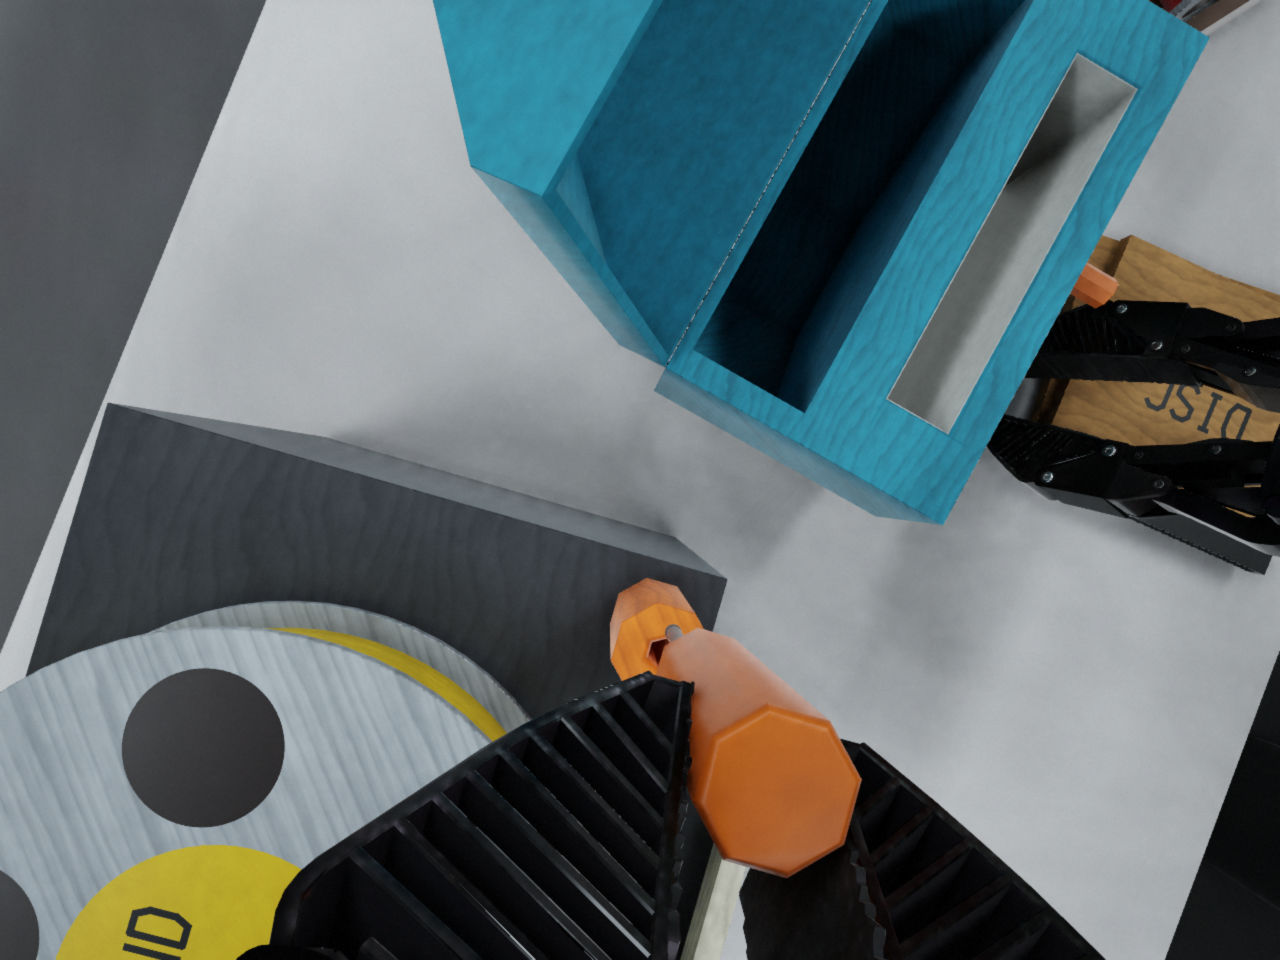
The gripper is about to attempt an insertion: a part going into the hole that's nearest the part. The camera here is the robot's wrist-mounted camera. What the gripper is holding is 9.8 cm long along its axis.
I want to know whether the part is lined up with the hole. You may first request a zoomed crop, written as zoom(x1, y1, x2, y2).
zoom(560, 530, 740, 710)
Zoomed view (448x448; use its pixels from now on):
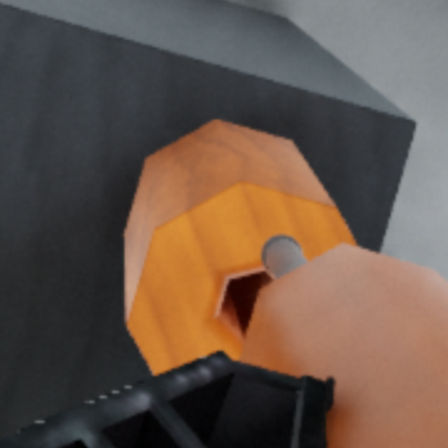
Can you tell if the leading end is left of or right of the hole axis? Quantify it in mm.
right, 1.4 mm
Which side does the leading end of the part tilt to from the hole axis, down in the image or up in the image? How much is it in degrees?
down, 3°
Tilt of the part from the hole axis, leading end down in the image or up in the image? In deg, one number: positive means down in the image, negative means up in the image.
3
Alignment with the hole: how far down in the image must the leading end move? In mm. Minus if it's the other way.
6.9
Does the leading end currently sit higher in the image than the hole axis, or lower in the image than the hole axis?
higher
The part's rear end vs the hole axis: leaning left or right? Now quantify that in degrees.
0°
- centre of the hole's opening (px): [256, 309]
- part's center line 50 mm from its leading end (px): [358, 371]
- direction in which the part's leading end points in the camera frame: [-0.05, 0.06, 1.00]
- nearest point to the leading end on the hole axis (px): [263, 332]
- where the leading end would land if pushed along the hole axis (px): [271, 234]
